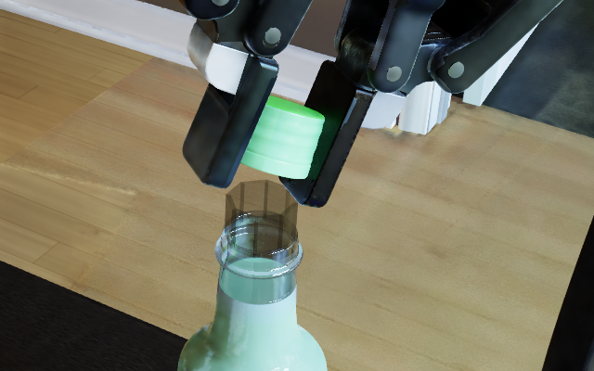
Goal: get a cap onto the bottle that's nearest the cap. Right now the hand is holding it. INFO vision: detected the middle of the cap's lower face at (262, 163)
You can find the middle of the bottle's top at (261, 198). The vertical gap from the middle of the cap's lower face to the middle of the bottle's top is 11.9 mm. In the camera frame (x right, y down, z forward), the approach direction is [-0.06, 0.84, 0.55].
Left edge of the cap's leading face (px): (218, 149)
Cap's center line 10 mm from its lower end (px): (273, 129)
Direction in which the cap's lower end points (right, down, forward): [-0.30, 0.94, 0.16]
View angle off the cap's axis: 81°
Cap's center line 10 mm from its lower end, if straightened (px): (264, 132)
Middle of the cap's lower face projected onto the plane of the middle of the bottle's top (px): (260, 199)

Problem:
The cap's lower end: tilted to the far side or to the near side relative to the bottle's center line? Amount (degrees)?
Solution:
23° to the near side

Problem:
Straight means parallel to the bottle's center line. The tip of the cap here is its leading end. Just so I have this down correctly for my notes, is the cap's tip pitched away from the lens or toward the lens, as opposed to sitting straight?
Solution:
Toward

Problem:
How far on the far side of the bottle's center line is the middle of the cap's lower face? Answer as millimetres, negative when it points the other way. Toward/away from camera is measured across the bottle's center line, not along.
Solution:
-0.2

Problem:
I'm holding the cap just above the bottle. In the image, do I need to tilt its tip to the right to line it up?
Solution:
Yes
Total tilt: 27°
